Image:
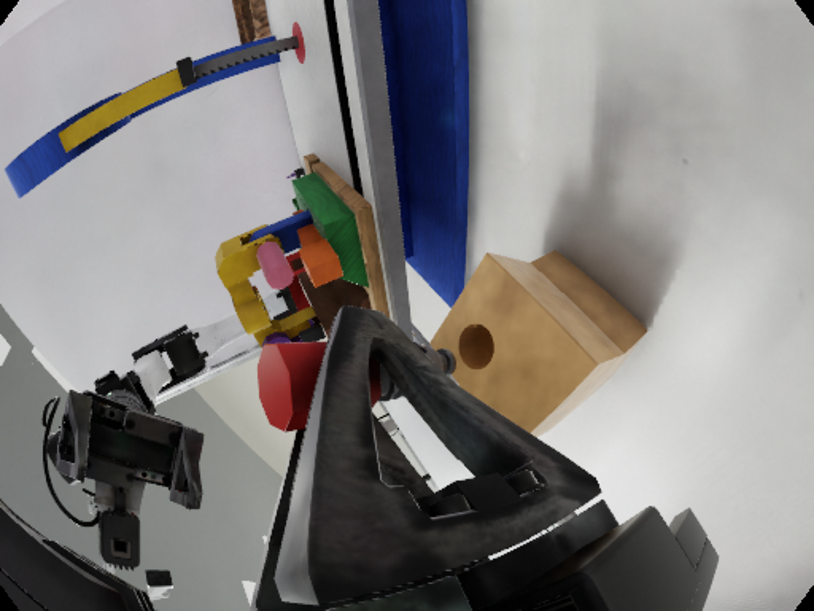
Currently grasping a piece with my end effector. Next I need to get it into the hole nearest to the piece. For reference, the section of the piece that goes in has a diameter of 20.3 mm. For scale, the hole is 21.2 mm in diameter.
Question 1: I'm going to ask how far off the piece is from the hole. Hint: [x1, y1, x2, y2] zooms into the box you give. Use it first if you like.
[320, 200, 570, 450]
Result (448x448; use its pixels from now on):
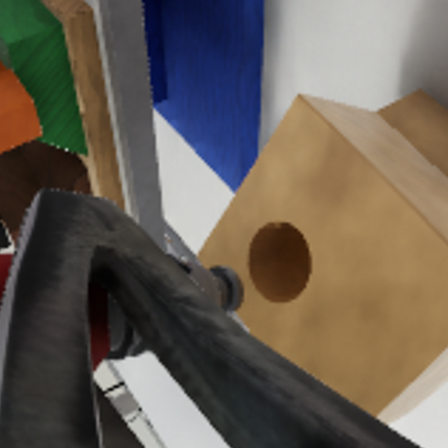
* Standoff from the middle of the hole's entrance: 17 mm
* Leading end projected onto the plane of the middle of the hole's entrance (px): (271, 284)
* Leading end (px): (225, 290)

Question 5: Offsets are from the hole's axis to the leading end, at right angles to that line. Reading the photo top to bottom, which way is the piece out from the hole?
Toward the bottom

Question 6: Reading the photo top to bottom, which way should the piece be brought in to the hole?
Toward the top

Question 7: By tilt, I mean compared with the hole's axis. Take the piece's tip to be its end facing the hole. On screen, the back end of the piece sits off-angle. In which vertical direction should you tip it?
Up

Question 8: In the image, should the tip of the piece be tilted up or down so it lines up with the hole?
down
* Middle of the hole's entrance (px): (278, 262)
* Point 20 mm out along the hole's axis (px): (223, 267)
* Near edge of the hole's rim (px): (311, 257)
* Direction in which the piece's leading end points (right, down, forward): [0.70, 0.02, 0.71]
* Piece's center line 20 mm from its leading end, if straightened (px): (160, 298)

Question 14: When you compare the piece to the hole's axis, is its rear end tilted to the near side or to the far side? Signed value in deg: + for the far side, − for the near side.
-6
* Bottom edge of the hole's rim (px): (282, 303)
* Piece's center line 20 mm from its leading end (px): (167, 300)

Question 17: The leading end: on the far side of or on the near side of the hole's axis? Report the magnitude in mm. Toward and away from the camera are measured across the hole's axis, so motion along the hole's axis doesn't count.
Far side, 3 mm

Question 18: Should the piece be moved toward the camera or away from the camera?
toward the camera
